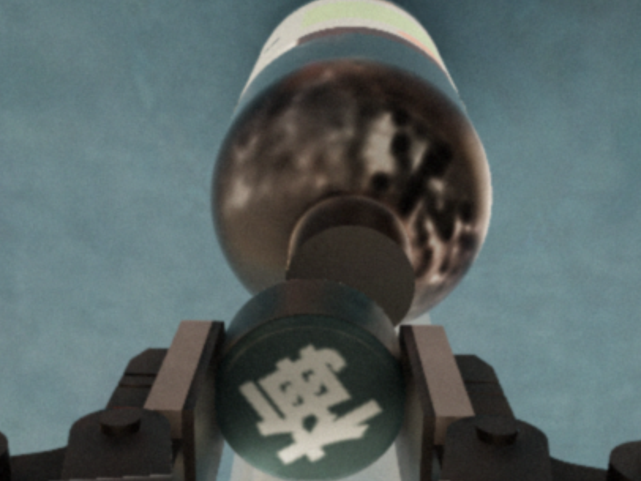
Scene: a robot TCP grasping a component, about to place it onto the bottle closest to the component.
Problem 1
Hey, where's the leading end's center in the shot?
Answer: (311,360)
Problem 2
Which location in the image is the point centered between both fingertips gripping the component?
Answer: (310,393)
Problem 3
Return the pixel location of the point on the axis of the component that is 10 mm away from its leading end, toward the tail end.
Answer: (310,390)
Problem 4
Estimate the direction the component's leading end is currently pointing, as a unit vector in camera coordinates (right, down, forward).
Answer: [0.03, -0.42, 0.91]
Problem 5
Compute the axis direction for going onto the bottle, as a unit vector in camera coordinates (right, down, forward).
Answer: [0.05, -0.42, 0.91]
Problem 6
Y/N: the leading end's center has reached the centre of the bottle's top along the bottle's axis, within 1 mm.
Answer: No
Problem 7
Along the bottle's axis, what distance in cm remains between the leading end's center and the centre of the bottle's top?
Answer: 2.26 cm
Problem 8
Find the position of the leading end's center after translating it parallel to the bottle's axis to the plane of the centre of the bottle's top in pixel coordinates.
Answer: (314,303)
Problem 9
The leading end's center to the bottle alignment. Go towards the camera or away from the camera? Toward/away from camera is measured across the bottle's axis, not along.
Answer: Towards
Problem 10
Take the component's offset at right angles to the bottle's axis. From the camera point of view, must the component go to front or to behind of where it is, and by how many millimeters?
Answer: To front, 3.7 mm
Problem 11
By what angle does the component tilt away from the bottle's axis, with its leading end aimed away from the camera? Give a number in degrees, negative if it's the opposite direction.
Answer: 0
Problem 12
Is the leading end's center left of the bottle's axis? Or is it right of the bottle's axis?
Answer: Left
